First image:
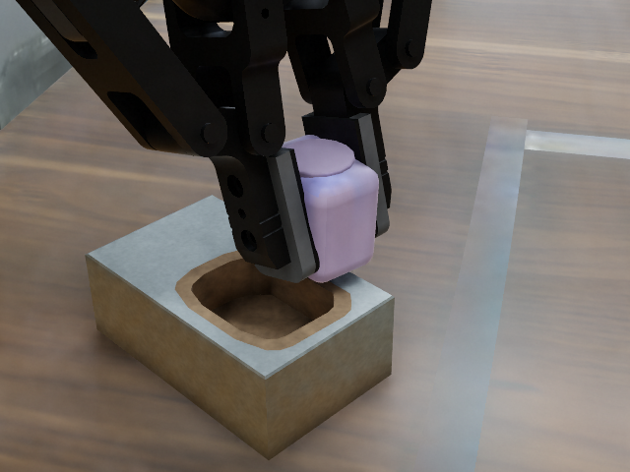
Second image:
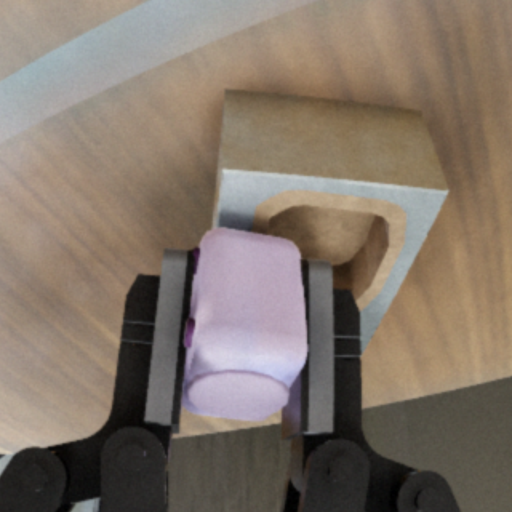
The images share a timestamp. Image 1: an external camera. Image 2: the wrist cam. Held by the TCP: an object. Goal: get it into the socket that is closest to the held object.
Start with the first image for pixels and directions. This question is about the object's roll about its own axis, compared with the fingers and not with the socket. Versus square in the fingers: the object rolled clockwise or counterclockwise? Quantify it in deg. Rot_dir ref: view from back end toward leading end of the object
Clockwise, 6 degrees
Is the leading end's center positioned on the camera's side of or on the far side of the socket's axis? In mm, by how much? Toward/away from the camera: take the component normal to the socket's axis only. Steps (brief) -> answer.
The first image: leading end at (314, 253), socket at (260, 294)
The second image: leading end at (240, 269), socket at (321, 262)
Let g be the gap along the axis, d the offset away from the first image's camera, and s the offset to the right in the first image
s ≈ 15.9 mm
In the first image it looks 11.3 mm out along the axis: 0.81 g + 0.59 d - 0.02 s = 11.3
In the second image it looks -19.1 mm across the axis (right is positive): -0.85 d - 0.53 s = -19.1
Solving: g = 5.2 mm, d = 12.6 mm
=> Far side, 12.6 mm
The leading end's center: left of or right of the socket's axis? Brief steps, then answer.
Leading end at (314, 253), socket at (260, 294)
Gap along the axis ≈ 5.1 mm
Pushed straight in, it lands at (314, 268)
Its miss has a component of 54.3 px right
Scale that way ≈ 3.41 px/mm
Offset = 54.3 / 3.41 = 15.9 mm
=> Right
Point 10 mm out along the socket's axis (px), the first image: (259, 266)
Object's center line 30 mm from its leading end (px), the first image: (314, 166)
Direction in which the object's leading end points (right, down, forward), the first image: [-0.01, 0.83, 0.56]
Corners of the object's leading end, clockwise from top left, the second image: (209, 220), (298, 233), (265, 310), (190, 300)
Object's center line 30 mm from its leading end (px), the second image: (238, 384)
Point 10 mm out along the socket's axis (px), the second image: (324, 296)
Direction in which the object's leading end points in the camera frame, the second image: [0.07, -0.77, 0.63]
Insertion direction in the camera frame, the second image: [0.07, -0.79, 0.61]
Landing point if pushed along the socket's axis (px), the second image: (240, 252)
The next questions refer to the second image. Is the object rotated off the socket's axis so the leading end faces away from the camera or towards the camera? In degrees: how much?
Away, 1 degree
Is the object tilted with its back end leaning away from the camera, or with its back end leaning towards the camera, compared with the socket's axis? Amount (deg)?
Towards, 1 degree
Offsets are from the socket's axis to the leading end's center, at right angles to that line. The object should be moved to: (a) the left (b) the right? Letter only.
b
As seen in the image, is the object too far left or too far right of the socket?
Too far left
